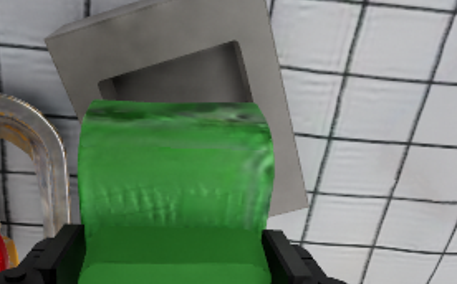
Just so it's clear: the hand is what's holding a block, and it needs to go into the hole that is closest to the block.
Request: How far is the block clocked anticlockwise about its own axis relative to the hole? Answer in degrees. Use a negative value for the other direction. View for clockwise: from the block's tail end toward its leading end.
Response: -18

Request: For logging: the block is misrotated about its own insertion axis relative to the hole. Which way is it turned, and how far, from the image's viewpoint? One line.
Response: clockwise 18 degrees

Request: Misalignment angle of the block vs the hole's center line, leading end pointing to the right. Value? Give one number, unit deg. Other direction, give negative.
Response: 1

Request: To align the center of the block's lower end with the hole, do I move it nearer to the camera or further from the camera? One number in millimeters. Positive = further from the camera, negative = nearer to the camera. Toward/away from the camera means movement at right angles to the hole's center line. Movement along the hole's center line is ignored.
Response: -6.4
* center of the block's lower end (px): (172, 173)
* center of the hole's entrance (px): (186, 126)
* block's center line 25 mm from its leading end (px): (172, 205)
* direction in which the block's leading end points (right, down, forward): [0.00, -0.40, 0.92]
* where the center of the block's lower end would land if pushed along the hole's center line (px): (172, 138)
